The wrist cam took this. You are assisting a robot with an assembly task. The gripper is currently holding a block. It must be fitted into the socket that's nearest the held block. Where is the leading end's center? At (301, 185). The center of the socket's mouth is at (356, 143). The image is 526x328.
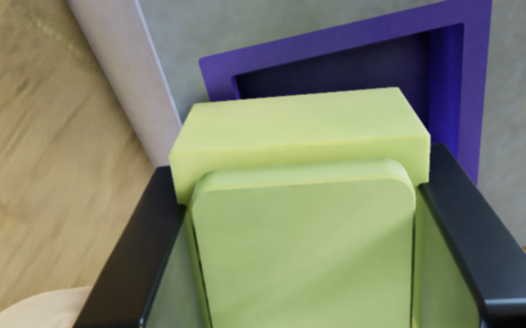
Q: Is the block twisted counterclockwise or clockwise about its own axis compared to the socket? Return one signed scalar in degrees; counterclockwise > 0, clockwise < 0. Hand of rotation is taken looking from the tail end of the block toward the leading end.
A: -6
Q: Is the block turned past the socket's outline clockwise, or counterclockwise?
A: clockwise
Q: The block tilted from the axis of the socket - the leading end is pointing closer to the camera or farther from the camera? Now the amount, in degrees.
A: farther, 14°
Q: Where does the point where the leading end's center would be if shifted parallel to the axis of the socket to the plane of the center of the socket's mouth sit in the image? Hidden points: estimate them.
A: (295, 164)
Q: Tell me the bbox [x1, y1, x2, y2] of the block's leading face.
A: [192, 86, 399, 268]
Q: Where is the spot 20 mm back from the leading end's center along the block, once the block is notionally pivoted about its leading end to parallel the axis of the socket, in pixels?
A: (326, 279)
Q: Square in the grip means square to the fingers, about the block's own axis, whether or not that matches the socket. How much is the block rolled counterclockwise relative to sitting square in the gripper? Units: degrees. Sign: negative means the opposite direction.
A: -1
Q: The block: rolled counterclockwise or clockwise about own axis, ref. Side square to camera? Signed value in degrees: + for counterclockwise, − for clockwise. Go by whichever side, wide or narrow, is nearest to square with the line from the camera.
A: 1
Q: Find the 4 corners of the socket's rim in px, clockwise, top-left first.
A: (230, 76), (464, 21), (455, 197), (272, 237)
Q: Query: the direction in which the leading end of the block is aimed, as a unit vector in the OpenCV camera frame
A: [0.04, -0.43, 0.90]
